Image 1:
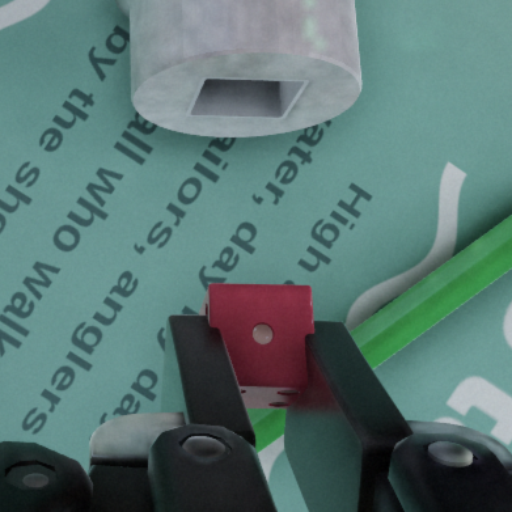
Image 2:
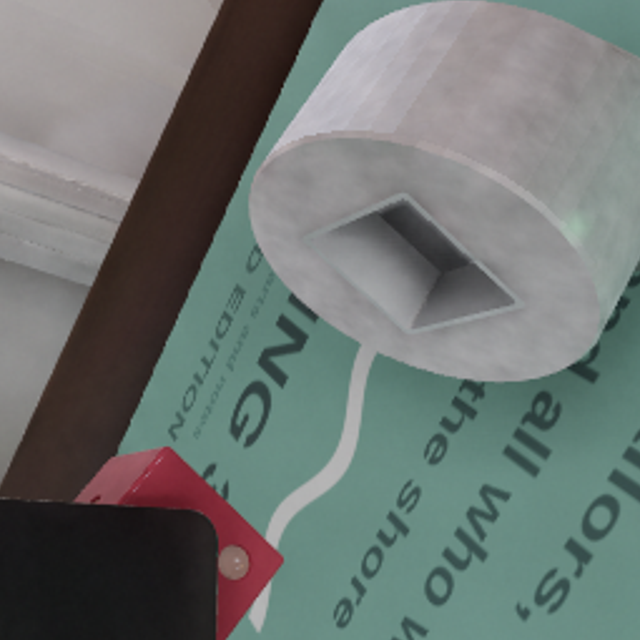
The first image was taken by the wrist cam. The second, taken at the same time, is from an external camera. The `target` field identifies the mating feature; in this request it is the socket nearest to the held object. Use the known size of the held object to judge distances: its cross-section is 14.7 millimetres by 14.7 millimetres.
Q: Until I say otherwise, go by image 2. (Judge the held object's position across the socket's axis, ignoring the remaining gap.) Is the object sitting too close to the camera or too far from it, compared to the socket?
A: Too close
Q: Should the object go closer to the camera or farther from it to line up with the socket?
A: Farther
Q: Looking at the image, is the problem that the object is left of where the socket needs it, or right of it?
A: It's left of it.
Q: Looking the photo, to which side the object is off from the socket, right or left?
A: Left
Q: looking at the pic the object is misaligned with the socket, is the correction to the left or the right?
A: to the right
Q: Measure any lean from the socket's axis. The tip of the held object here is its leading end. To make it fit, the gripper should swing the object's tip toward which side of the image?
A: Left
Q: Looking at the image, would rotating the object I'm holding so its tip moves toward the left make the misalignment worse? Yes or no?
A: No
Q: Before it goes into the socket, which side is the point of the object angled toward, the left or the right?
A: It's angled toward the right.
